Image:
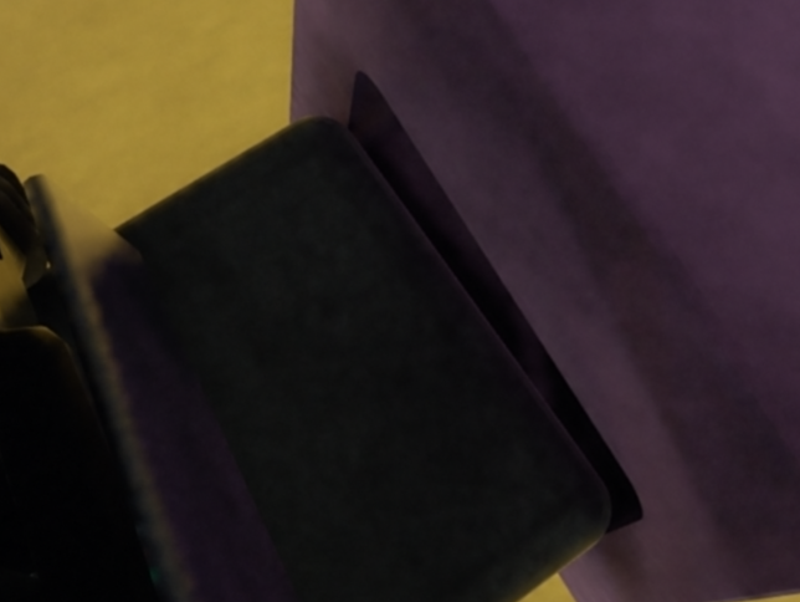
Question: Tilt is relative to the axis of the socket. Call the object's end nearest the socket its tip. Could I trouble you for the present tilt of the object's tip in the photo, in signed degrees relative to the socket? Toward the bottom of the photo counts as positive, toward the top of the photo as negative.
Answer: -3°

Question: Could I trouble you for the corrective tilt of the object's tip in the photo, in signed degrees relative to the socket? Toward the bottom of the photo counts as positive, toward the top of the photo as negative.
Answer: +3°
